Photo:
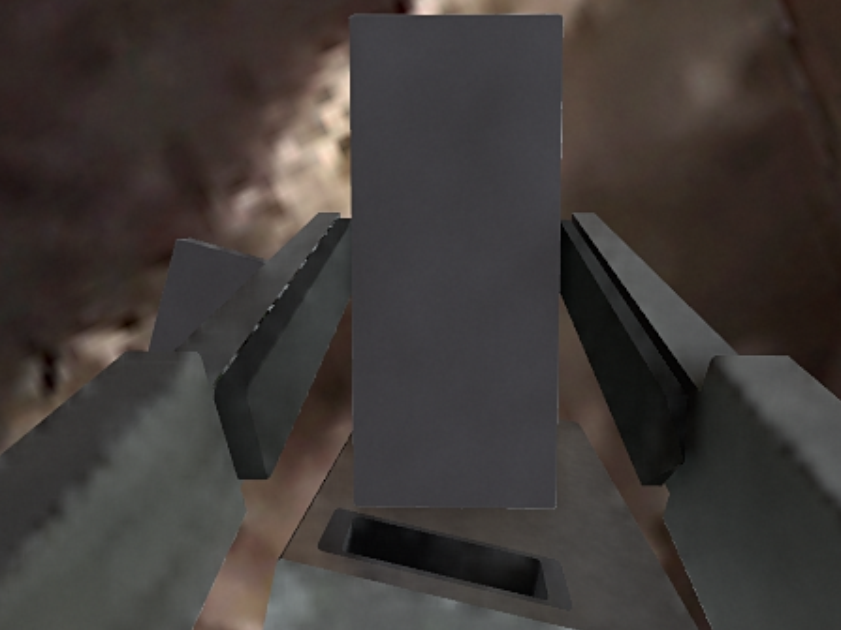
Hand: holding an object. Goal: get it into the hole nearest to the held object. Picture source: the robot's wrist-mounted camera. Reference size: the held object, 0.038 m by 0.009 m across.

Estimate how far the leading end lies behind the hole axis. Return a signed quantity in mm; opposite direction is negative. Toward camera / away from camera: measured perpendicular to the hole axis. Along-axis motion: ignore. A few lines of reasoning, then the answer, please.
Leading end at (454, 494), hole at (445, 555)
Gap along the axis ≈ 10.7 mm
Pushed straight in, it lands at (443, 547)
Its miss has a component of 7.0 px away from the viewer
Scale that way ≈ 3.83 px/mm
Offset = 7.0 / 3.83 = 1.8 mm
Answer: 1.8
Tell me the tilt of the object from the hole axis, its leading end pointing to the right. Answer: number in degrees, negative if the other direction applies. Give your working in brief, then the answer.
Leading end at (454, 494)
50 mm back along its center line: (455, 239)
If it were straight, that would be at (509, 244)
The difference has a component of 52.9 px to the left
At about 5.24 px/mm, that's 52.9 / 5.24 = 10.1 mm
Its rear end leans asin(10.1 / 50) = 12° that way, so its leading end points to the right
Answer: 12
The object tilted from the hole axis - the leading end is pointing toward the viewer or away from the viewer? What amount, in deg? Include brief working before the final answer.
If it were straight, the object would be seen about 58° from end-on
It's seen about 56° from end-on
Its rear end leans 58 - 56 = 2° toward the viewer, so its leading end points away from the viewer
Answer: away, 2°
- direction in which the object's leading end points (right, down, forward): [0.00, 1.00, 0.05]
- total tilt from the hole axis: 12°
